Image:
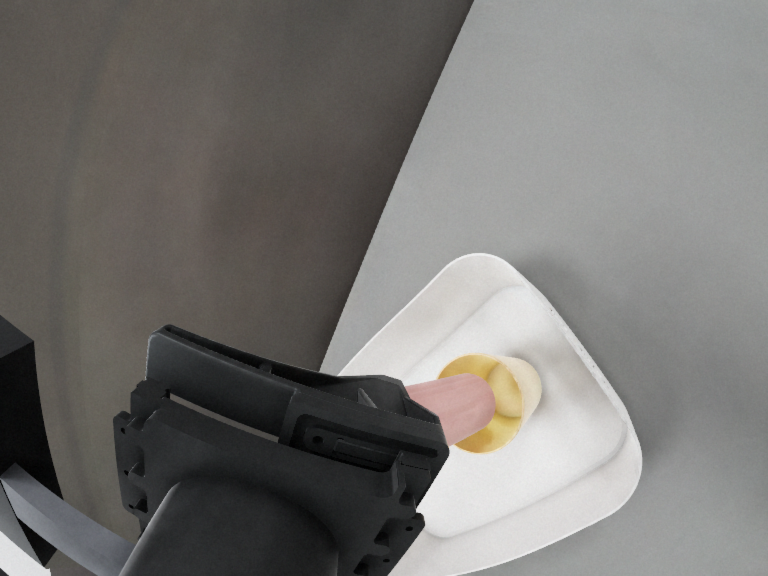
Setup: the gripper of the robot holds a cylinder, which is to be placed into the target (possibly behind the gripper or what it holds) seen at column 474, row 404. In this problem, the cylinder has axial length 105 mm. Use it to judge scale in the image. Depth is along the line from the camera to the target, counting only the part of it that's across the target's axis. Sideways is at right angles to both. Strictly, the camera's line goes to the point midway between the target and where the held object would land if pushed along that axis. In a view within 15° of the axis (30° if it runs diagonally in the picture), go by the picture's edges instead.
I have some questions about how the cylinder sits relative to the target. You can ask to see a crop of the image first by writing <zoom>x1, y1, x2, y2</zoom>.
<zoom>380, 310, 580, 510</zoom>
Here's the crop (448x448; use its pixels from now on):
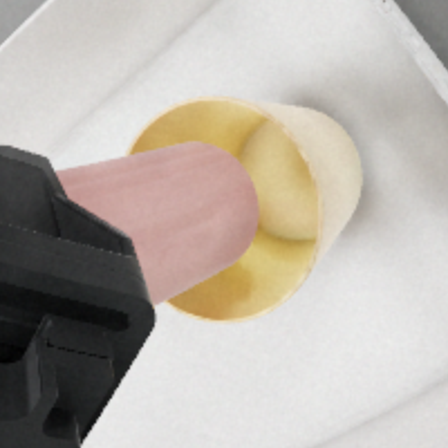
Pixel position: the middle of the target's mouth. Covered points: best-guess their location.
(211,212)
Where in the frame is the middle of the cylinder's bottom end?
(197,208)
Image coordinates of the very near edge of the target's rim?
(309,172)
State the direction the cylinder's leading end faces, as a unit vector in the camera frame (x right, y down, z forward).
[0.66, 0.09, 0.75]
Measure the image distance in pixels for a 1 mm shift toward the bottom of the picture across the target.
3.0
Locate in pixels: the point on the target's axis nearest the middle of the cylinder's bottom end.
(210,213)
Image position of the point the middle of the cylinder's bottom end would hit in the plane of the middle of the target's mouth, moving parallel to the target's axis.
(198,207)
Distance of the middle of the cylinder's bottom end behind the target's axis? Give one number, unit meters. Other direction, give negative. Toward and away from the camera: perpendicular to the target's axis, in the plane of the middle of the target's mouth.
0.004
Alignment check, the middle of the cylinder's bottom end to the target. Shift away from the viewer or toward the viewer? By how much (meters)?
Toward, 0.004 m
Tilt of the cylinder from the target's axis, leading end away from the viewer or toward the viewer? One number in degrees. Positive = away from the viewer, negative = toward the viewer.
1
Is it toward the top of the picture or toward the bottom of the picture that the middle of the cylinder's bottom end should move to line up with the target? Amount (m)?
Down, 0.003 m
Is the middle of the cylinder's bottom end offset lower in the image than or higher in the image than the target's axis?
Higher
